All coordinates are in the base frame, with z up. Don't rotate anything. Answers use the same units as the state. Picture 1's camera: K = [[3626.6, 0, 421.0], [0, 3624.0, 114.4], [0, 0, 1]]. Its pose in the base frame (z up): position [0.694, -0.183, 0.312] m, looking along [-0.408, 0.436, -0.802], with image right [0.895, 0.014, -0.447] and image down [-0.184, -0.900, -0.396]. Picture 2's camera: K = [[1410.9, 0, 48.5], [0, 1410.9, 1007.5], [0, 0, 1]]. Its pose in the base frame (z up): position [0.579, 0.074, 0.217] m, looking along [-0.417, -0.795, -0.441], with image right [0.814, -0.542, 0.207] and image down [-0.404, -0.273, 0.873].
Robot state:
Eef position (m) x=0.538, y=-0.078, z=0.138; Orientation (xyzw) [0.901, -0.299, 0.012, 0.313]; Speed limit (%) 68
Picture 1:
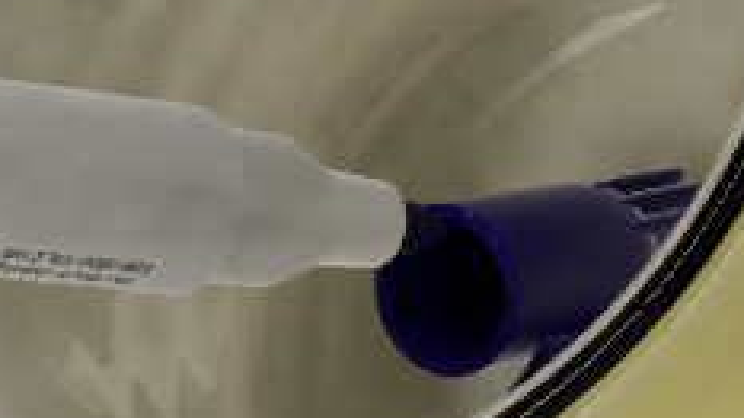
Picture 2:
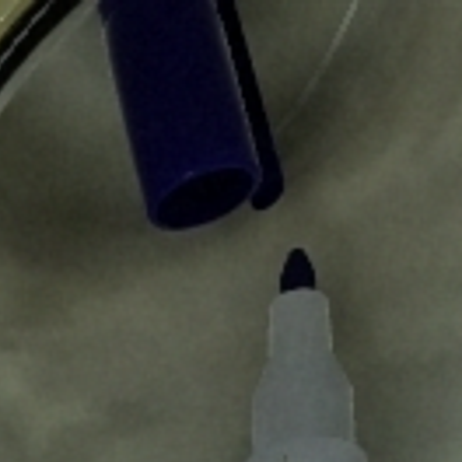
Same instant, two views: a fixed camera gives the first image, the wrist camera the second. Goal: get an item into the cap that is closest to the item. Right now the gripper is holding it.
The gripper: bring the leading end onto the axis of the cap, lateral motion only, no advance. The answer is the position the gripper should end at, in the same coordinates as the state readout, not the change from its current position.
x=0.528, y=-0.082, z=0.134

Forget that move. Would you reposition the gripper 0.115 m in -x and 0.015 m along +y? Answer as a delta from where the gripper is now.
x=-0.115, y=0.015, z=0.000
